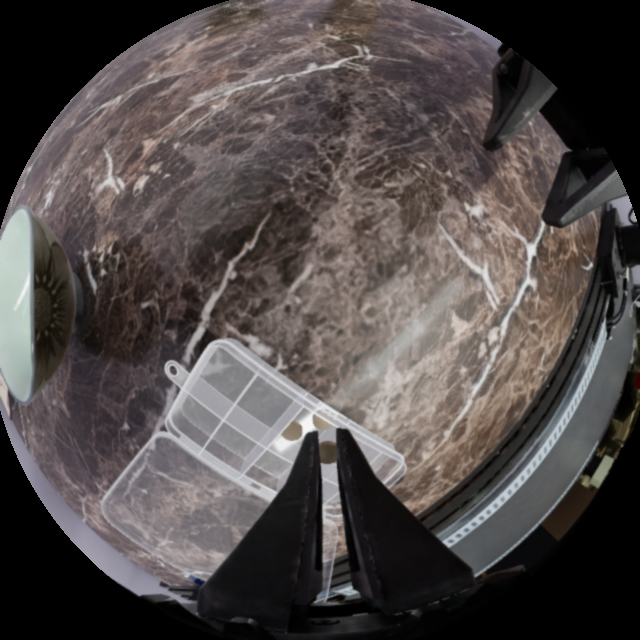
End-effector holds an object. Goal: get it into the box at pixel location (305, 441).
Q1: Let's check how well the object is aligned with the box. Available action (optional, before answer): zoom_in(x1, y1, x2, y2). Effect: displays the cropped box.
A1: zoom_in(240, 360, 410, 530)
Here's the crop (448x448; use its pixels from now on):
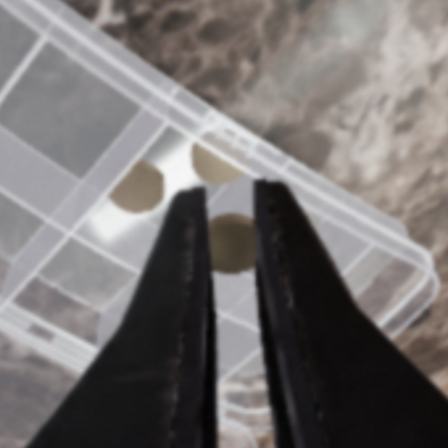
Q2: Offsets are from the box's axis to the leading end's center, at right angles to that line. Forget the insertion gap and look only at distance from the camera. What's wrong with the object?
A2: Too far from the camera.
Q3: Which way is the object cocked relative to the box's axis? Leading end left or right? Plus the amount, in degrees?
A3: 4 deg right
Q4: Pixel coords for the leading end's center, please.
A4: [231, 235]
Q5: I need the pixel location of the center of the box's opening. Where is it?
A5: [173, 215]
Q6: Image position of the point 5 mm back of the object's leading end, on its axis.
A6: [232, 251]
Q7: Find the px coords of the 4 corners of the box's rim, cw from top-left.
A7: [168, 124], [277, 191], [178, 291], [72, 233]
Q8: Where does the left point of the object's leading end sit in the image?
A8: [197, 237]
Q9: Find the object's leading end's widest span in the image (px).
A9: 66
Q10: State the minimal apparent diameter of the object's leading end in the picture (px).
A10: 51
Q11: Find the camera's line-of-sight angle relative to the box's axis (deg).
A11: 35
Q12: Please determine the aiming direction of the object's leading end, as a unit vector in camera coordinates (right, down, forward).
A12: [-0.01, -0.05, 1.00]
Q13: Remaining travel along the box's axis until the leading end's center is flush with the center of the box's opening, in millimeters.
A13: 3.4 mm
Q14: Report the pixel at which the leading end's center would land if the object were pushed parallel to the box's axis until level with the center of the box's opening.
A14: [229, 224]
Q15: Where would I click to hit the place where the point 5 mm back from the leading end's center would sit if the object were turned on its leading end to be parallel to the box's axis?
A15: [234, 251]
